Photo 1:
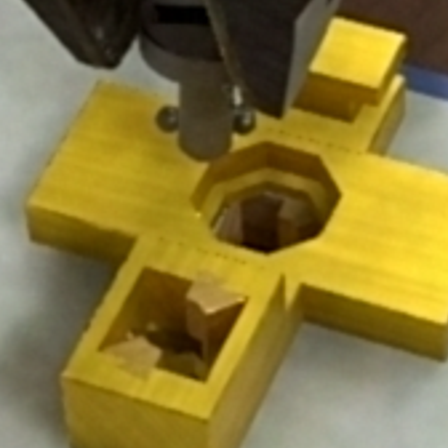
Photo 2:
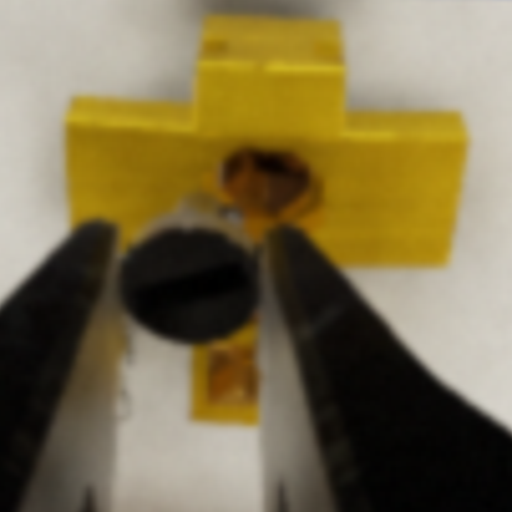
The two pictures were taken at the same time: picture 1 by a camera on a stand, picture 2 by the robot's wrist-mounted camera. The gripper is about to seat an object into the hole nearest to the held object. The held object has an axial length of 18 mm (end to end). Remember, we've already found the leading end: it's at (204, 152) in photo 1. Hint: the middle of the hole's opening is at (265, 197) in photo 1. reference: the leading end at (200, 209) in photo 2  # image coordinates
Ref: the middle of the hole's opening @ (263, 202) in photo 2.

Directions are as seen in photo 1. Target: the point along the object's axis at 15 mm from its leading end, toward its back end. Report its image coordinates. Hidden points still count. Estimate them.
(208, 41)
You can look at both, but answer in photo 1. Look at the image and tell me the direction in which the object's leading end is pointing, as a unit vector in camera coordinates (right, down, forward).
[-0.06, 0.76, 0.65]
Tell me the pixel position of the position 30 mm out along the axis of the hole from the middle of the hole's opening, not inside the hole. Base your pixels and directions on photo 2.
(256, 375)
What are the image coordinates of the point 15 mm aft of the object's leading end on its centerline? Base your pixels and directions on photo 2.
(192, 272)
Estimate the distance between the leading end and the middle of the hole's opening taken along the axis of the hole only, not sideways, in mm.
3.5 mm
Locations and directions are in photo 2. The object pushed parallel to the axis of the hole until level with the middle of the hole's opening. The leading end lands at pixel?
(203, 193)
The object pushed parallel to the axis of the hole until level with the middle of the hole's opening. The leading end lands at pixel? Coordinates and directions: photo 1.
(206, 173)
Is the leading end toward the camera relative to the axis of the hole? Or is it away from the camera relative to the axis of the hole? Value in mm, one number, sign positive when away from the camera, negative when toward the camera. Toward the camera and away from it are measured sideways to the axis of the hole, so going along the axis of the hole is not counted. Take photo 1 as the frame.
3.8
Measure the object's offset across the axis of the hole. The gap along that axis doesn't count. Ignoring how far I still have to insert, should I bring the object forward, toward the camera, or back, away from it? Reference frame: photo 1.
I should bring it forward.
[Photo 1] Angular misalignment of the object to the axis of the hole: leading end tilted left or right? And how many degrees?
Left, 4 deg
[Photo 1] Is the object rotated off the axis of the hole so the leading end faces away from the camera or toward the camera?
Toward
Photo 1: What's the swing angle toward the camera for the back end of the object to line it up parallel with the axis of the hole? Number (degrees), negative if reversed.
7
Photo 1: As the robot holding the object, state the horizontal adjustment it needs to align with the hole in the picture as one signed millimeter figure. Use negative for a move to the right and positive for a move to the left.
-6.2 mm
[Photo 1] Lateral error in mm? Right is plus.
-6.2 mm
